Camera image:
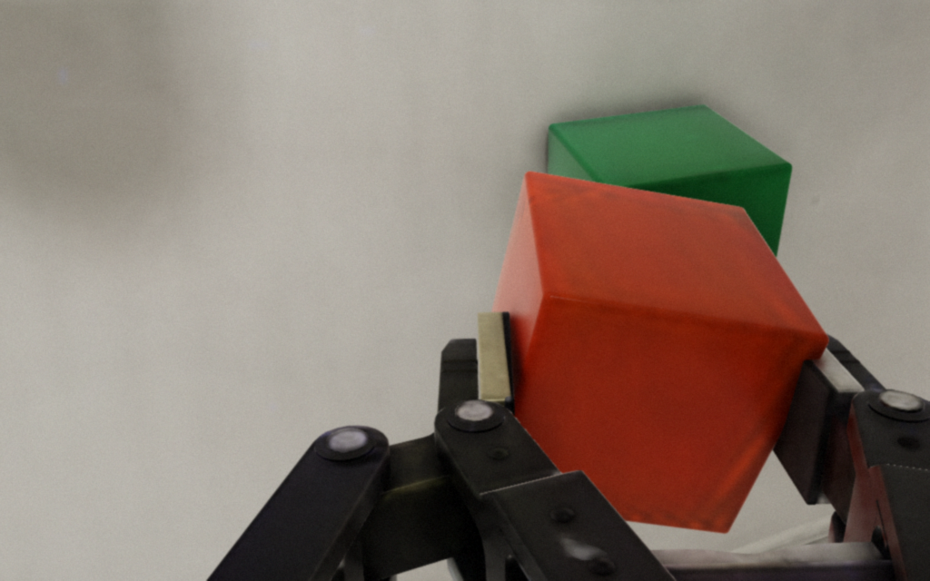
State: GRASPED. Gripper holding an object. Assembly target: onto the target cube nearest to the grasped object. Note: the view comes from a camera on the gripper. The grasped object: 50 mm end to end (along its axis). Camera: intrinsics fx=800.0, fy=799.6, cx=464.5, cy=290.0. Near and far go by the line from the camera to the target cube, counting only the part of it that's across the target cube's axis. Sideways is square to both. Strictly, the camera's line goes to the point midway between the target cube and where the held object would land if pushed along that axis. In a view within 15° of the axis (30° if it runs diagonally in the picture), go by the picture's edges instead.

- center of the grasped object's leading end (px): (605, 282)
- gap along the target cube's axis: 19 mm
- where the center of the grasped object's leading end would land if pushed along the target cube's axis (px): (579, 244)
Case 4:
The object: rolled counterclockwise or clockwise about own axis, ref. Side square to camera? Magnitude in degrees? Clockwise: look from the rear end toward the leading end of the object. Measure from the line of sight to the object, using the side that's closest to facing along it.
29° clockwise
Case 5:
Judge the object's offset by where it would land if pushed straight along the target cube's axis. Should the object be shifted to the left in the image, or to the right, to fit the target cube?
It should be shifted to the right.
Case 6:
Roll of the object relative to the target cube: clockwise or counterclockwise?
clockwise
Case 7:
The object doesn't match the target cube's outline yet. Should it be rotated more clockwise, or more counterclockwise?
It should be rotated more counterclockwise.
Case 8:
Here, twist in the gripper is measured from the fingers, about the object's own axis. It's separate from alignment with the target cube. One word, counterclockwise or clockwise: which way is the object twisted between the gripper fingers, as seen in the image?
clockwise
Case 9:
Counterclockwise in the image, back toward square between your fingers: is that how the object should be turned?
Yes
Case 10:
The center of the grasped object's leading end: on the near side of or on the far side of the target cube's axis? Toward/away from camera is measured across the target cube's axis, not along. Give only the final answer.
near side
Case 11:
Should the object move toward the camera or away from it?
away
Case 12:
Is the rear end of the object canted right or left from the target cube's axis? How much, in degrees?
10° left
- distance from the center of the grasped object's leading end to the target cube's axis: 34 mm
